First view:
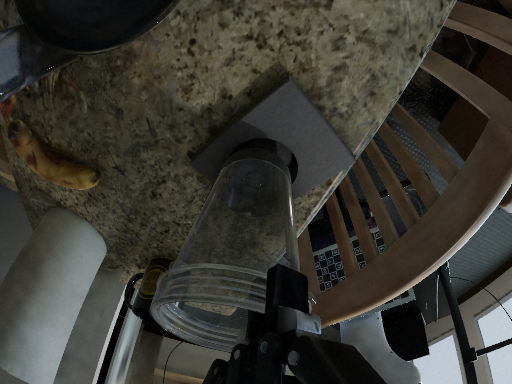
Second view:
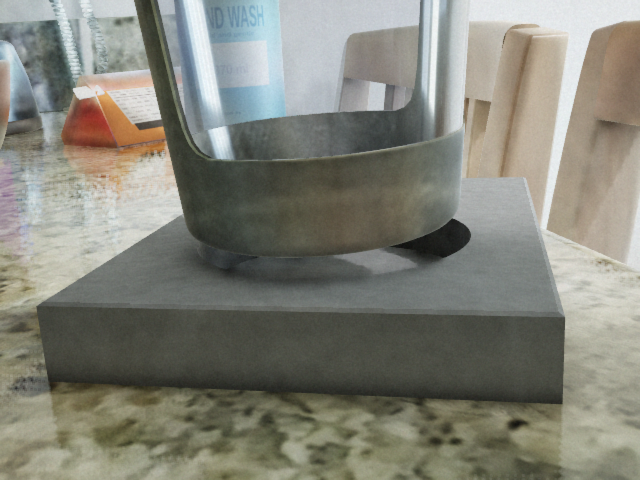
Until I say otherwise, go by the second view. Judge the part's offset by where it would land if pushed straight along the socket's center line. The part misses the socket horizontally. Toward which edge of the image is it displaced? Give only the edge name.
left
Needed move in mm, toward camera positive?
-6.8 mm
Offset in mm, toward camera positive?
6.8 mm
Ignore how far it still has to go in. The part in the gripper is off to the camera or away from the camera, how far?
To the camera, 6.8 mm.
